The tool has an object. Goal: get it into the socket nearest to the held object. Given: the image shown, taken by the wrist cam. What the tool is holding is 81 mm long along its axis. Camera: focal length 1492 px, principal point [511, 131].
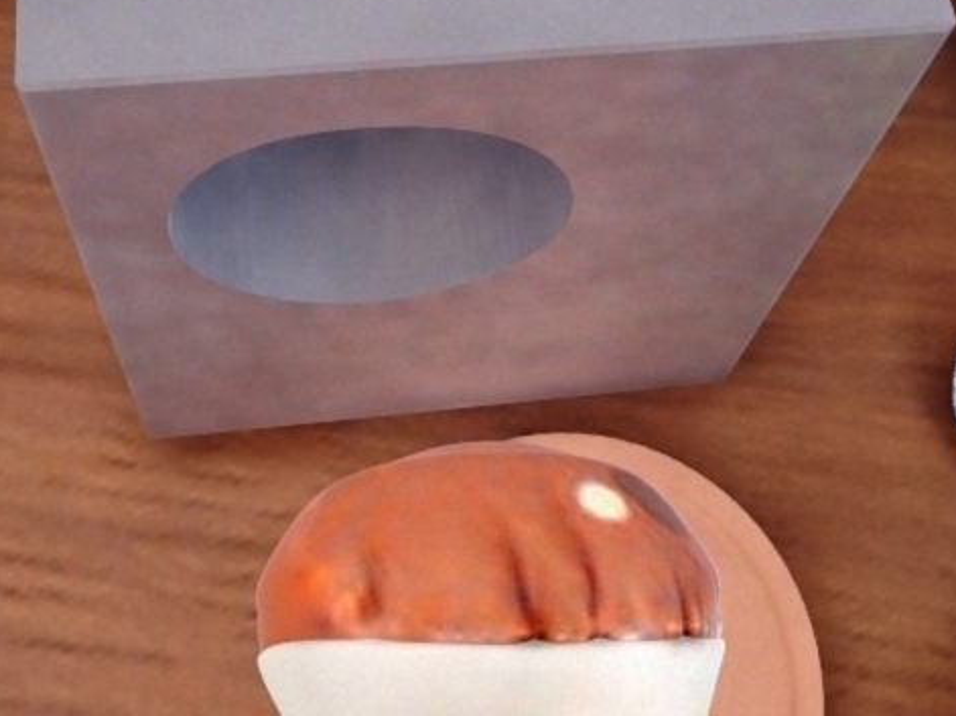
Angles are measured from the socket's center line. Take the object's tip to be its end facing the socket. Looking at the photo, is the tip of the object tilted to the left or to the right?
To the right.
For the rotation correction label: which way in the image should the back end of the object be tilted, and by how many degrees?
Right, 5°
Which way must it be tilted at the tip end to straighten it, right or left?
left
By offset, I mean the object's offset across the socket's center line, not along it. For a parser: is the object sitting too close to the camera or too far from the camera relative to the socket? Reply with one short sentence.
It is too close to the camera.
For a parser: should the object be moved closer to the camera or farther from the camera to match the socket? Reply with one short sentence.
It should be moved farther from the camera.
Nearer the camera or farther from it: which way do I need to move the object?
Farther from it.
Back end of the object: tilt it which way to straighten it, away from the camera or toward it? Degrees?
Toward the camera, 2°
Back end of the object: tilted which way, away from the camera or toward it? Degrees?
Away from the camera, 2°
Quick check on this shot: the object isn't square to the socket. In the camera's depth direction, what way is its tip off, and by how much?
Toward the camera, 2°
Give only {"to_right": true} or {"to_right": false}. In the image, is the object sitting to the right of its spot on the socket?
{"to_right": true}
